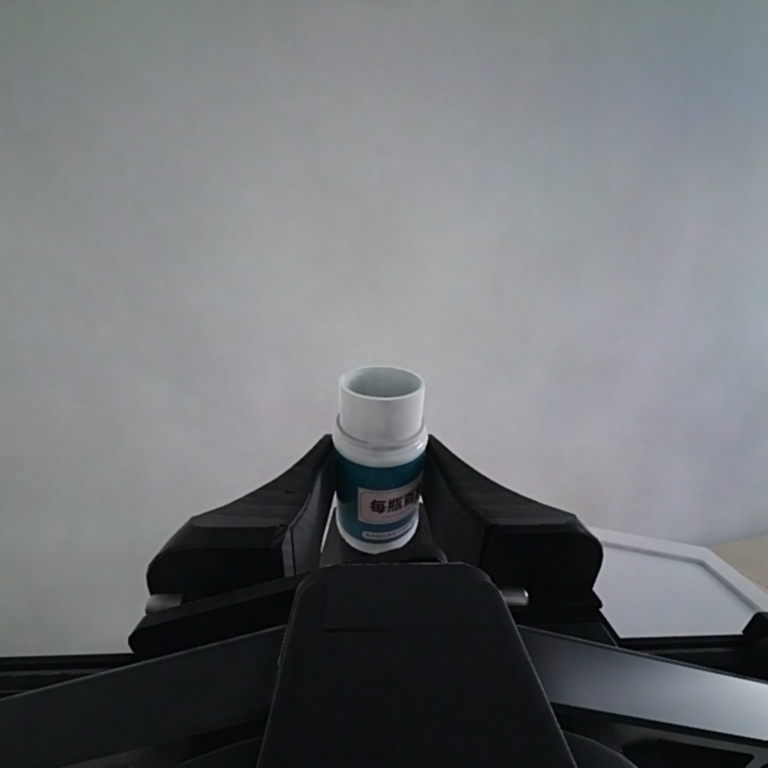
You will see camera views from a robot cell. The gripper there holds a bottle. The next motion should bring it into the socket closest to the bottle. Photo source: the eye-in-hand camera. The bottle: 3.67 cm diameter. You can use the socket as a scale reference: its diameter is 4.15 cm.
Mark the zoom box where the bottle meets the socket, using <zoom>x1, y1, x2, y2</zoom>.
<zoom>240, 400, 550, 710</zoom>
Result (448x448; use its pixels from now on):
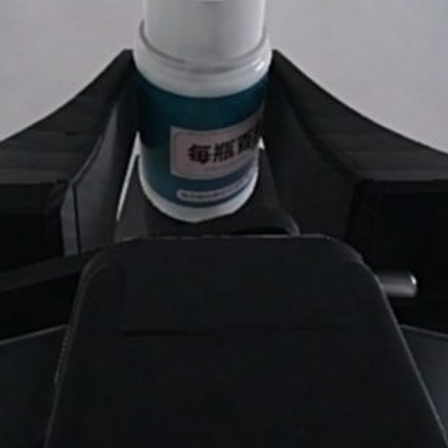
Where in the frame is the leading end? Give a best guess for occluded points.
(198, 169)
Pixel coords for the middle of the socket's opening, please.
(204, 201)
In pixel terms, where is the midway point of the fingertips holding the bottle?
(200, 75)
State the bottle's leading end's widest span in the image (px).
115 px
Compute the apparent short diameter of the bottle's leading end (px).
99 px
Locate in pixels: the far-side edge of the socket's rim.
(196, 148)
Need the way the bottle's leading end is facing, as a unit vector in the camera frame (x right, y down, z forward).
[-0.04, 0.92, 0.40]
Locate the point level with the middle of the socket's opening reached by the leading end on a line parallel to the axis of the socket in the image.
(203, 202)
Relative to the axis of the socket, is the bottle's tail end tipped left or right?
right
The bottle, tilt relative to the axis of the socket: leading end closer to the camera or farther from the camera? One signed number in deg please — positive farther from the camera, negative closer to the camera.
-6
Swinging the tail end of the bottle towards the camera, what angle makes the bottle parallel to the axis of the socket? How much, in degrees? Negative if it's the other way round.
6
